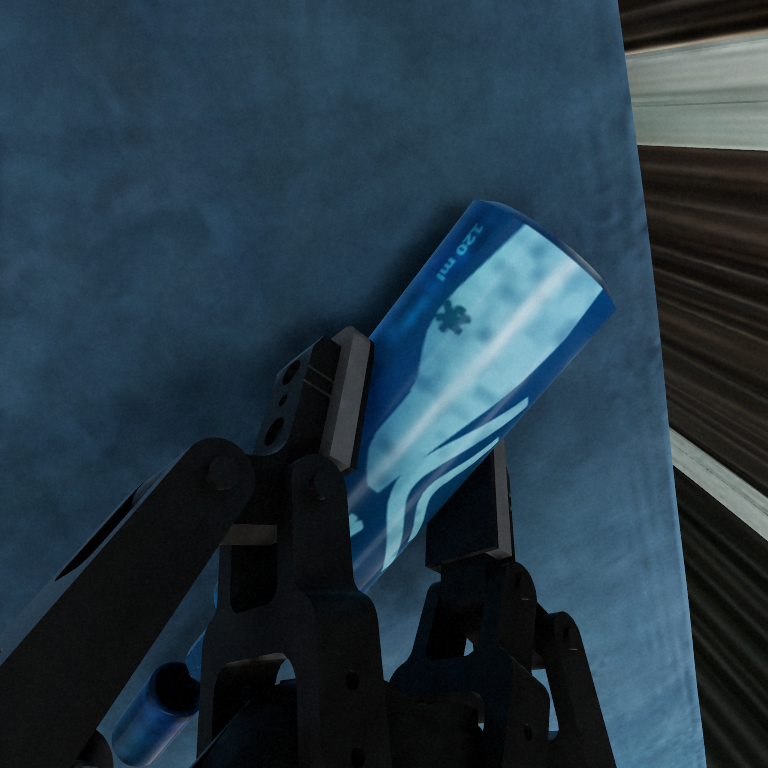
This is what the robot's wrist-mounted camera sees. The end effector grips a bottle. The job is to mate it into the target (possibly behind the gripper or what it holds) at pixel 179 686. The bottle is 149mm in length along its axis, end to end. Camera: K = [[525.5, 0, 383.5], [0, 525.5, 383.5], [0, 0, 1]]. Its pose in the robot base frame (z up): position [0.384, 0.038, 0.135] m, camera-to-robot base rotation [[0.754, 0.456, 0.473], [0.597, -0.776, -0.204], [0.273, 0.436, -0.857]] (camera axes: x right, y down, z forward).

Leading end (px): [206, 664]
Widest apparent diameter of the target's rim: 50 px
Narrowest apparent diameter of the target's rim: 43 px
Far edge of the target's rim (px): [192, 670]
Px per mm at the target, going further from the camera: 2.9
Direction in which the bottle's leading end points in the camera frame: [-0.61, 0.77, 0.20]

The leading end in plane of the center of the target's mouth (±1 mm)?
No
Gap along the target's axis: 14.0 mm
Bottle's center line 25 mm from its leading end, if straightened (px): [252, 605]
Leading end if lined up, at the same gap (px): [203, 655]
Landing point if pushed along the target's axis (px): [181, 695]

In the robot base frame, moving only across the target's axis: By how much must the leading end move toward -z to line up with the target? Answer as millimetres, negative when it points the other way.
2.7

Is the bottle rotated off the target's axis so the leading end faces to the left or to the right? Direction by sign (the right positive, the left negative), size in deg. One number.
-1

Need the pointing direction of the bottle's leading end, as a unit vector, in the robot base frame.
[-0.02, -1.00, 0.00]

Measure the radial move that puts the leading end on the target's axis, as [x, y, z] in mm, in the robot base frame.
[-0.8, 0.0, -2.7]

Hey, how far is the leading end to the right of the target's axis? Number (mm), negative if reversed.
2.1

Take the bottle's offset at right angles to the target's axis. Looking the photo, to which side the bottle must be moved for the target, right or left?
Left

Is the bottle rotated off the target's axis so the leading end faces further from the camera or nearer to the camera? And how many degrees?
0°

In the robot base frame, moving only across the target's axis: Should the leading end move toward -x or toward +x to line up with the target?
-x

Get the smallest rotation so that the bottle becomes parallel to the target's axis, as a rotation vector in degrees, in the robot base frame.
[0, 0, 1]
